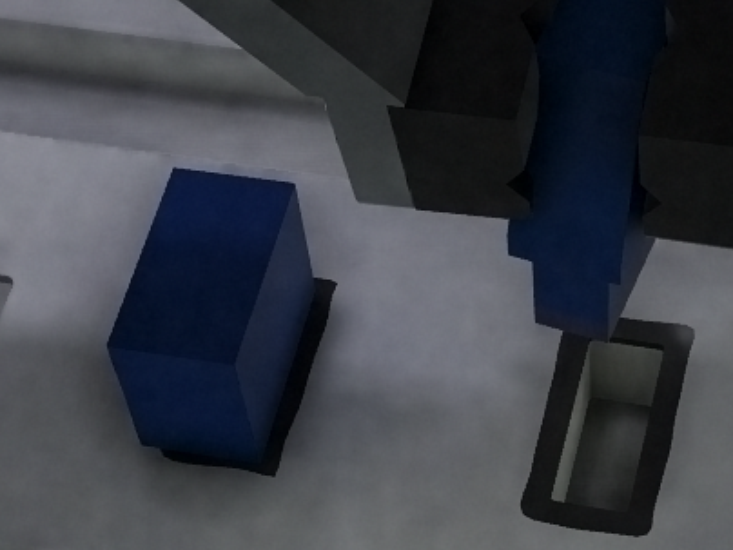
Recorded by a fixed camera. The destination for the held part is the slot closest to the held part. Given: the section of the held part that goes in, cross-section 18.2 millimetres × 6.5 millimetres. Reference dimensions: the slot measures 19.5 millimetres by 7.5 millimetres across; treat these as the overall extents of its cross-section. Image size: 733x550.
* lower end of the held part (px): (608, 252)
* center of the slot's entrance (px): (608, 420)
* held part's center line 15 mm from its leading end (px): (609, 127)
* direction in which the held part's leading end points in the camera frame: [0.08, 0.54, 0.84]
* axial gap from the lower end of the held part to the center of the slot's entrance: 22.6 mm
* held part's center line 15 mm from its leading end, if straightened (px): (610, 131)
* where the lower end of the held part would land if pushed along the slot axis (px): (607, 404)

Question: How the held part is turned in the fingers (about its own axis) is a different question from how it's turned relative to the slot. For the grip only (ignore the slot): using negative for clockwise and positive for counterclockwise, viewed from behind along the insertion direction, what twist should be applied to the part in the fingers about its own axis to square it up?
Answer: 8.9°

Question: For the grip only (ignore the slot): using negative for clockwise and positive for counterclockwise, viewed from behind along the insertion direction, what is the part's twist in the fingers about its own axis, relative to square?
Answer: -8.9°

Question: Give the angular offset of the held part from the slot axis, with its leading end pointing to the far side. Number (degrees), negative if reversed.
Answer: -1.5

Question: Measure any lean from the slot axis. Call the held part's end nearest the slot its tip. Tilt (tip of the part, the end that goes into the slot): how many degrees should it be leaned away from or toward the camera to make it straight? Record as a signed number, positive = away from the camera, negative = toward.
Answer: 1.5°

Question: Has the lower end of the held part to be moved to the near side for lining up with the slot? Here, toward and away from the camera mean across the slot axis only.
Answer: yes

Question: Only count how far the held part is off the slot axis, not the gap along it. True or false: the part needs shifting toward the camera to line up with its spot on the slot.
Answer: True

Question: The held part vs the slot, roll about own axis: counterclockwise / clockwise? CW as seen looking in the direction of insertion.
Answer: clockwise

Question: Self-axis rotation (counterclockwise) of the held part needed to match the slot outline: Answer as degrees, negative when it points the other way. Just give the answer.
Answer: 9.0

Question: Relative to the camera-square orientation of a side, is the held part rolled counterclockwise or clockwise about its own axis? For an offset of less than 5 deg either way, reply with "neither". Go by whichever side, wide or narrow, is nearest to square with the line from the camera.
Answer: clockwise

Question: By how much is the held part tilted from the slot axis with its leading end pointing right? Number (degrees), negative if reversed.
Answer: 0.1
